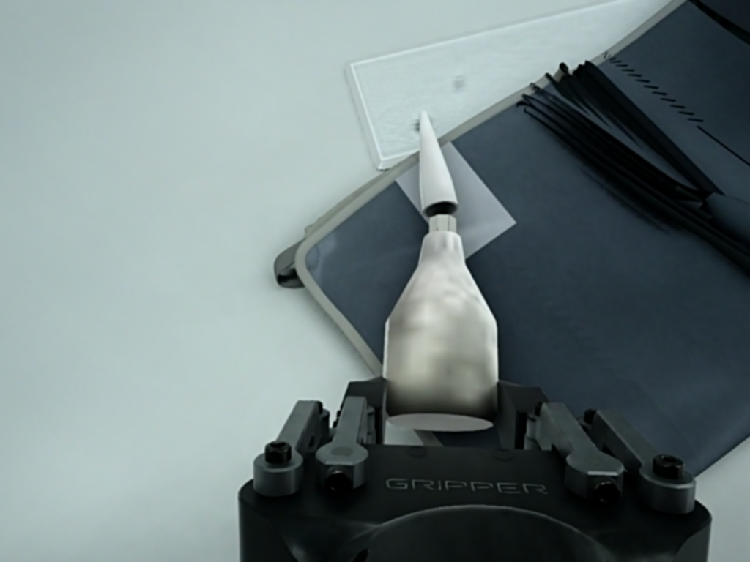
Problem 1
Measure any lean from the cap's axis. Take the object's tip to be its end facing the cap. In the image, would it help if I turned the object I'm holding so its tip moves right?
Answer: No

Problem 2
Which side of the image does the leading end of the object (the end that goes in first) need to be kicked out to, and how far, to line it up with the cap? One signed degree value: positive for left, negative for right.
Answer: 10°

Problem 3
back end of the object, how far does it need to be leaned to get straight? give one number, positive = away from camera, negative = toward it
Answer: +2°
